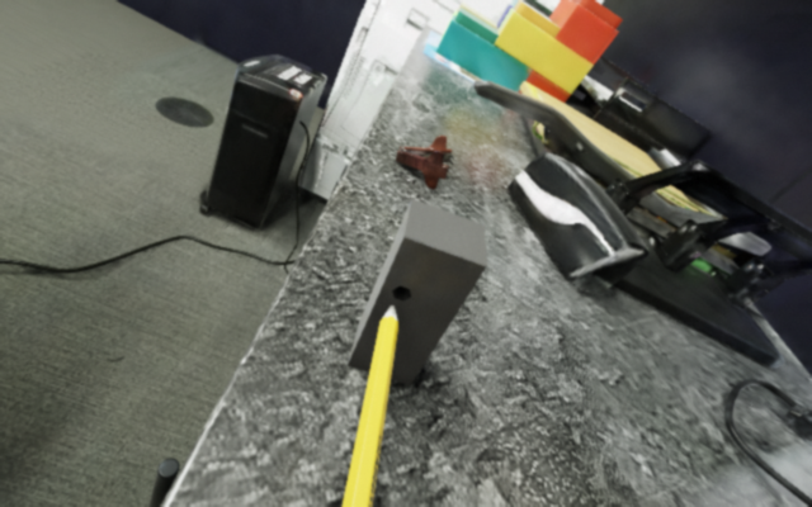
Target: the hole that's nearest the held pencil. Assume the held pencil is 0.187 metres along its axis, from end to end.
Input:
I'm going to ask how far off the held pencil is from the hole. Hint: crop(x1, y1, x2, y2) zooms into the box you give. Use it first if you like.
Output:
crop(340, 270, 470, 400)
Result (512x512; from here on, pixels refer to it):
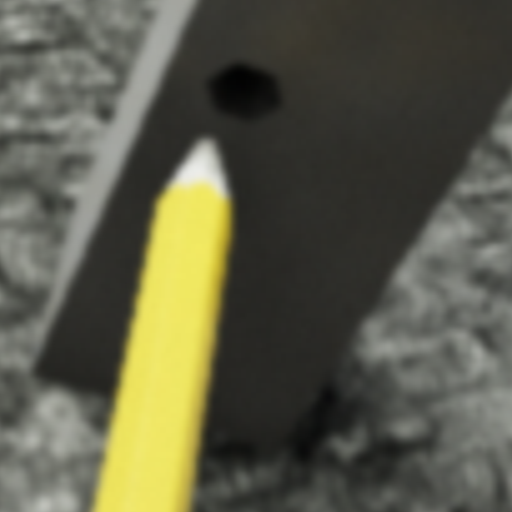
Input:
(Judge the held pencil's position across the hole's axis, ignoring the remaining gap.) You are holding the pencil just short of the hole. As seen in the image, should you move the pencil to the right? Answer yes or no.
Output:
Yes
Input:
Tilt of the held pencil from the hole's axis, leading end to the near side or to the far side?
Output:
far side
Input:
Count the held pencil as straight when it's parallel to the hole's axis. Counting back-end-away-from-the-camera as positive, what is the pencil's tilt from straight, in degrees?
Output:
-5 degrees
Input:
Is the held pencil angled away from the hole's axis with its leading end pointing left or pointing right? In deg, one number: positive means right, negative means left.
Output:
-1
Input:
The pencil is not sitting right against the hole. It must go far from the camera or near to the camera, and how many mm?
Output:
Near to the camera, by 3.7 mm.
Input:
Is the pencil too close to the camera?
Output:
No.
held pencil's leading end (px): (207, 143)
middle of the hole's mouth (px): (244, 92)
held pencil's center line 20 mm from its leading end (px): (184, 273)
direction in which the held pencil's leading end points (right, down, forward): [0.08, -0.52, 0.85]
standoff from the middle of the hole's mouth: 4.8 mm
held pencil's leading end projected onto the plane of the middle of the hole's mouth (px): (213, 112)
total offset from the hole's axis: 4.7 mm
